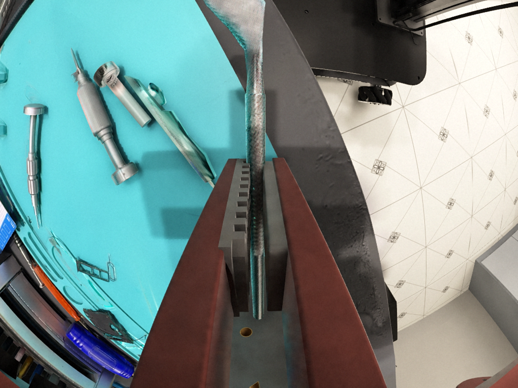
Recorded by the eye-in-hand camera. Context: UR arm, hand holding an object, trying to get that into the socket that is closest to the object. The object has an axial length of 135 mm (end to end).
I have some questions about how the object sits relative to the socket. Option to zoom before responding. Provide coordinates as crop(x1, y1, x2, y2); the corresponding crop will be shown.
crop(200, 240, 300, 340)
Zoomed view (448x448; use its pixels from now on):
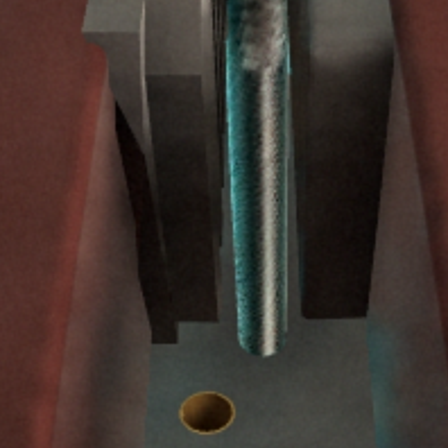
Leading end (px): (262, 340)
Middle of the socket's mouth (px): (207, 412)
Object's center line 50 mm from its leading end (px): (256, 10)
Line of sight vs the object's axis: 32°
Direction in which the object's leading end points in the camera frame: [0.01, 0.88, 0.47]
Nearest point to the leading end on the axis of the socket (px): (199, 341)
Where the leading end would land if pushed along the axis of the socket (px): (265, 411)
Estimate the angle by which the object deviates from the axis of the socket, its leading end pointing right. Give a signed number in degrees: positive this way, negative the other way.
0
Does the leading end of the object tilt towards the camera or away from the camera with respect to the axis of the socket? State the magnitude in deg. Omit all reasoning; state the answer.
Away, 6°
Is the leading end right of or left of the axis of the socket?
Right
